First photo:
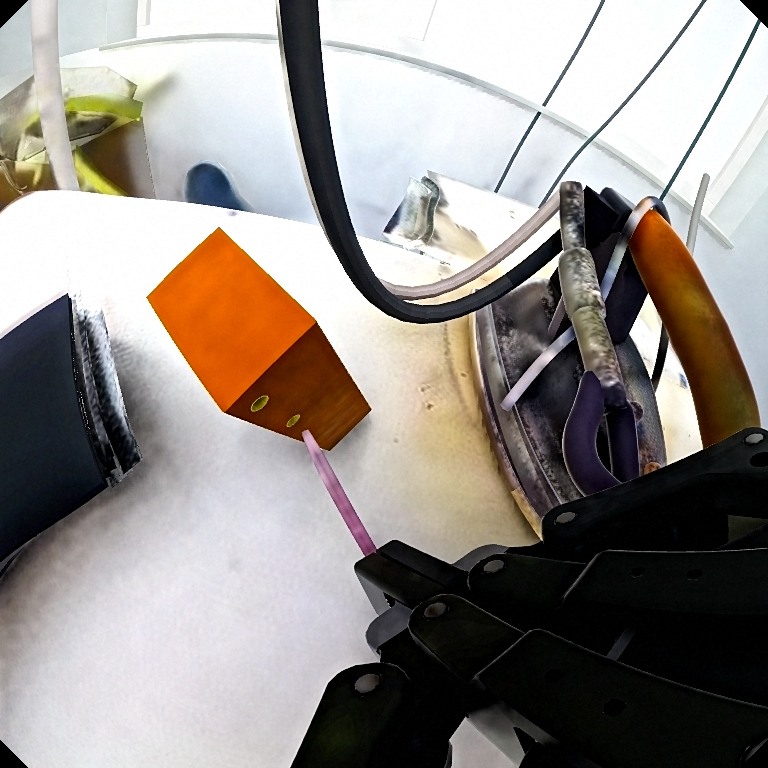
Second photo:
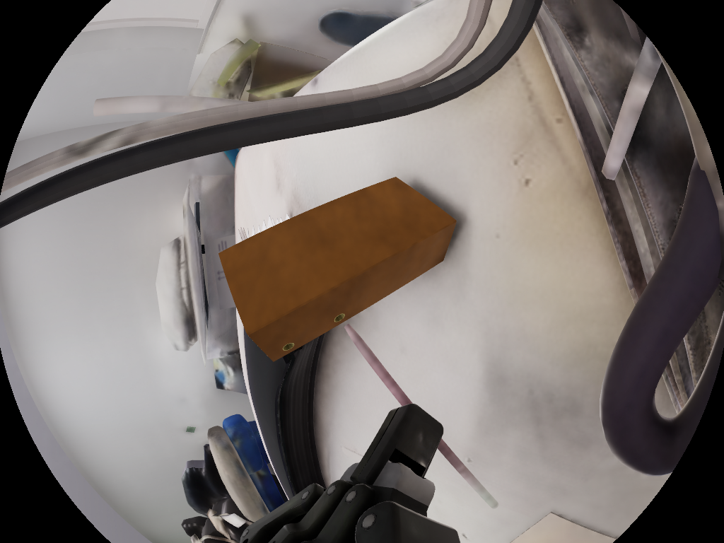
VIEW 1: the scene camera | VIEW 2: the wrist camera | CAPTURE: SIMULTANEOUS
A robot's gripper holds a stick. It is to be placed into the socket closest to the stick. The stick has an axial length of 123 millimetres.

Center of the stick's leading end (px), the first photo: (304, 431)
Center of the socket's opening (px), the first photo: (293, 420)
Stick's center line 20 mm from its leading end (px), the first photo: (335, 489)
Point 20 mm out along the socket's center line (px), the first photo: (336, 467)
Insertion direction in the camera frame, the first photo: [-0.70, -0.67, 0.24]
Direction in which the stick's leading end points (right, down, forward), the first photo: [-0.48, -0.85, 0.21]
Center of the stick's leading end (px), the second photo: (346, 325)
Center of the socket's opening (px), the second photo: (339, 317)
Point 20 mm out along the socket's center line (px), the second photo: (365, 353)
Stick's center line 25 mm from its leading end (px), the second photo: (381, 372)
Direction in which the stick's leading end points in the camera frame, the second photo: [-0.59, -0.76, 0.26]
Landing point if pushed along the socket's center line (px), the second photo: (340, 316)
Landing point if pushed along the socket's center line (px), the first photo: (294, 420)

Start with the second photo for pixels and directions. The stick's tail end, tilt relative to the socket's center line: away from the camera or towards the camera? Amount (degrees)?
16° away

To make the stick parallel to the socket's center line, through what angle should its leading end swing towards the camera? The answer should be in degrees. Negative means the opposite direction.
-16
